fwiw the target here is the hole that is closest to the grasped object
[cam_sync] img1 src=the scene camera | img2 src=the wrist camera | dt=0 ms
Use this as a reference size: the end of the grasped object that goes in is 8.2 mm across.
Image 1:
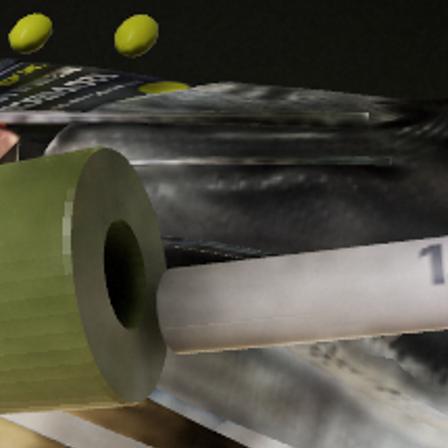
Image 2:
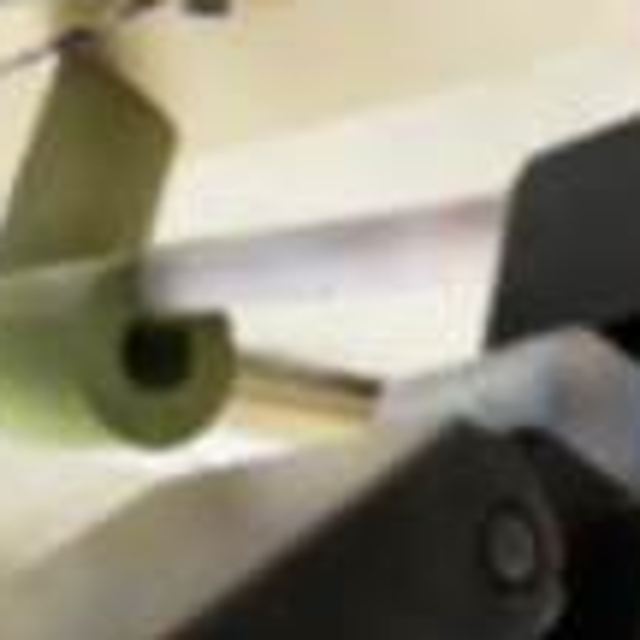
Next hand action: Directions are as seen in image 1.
Shift the grasped object 3.8 mm toward the top of the picture and 7.7 mm toward the viewer. Then push it straight in.
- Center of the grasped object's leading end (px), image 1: [170, 311]
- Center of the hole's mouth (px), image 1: [126, 274]
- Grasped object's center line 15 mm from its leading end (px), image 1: [325, 296]
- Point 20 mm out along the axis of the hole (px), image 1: [352, 245]
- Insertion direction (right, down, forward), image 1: [-0.94, 0.13, 0.31]
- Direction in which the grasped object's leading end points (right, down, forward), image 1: [-0.94, 0.11, 0.32]
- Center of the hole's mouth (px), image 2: [157, 353]
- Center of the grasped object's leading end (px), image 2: [165, 278]
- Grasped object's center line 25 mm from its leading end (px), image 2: [308, 261]
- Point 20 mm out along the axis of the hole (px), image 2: [266, 346]
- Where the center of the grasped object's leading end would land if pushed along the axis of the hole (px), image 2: [159, 278]
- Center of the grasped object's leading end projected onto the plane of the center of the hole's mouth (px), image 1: [160, 312]
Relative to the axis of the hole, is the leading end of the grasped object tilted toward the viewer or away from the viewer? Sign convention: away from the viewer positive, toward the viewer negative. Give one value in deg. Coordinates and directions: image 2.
-1
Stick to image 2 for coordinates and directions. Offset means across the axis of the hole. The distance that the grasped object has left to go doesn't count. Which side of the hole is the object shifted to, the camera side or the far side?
The far side, 1.4 mm.
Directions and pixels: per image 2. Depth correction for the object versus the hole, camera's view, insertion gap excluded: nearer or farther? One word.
nearer
